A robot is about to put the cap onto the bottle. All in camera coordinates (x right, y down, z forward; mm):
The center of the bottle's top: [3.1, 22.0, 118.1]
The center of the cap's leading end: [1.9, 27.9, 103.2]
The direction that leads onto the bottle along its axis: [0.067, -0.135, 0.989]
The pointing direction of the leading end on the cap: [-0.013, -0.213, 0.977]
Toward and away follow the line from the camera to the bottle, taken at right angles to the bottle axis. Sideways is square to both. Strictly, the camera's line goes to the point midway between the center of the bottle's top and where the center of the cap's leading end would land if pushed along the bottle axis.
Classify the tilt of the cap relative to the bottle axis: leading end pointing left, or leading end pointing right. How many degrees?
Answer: Left, 5°

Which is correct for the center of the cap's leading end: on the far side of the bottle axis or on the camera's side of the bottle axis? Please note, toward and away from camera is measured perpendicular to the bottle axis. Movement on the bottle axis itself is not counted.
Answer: Far side

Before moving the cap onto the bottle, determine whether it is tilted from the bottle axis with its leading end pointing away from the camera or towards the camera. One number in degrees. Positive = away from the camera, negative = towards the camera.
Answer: -4
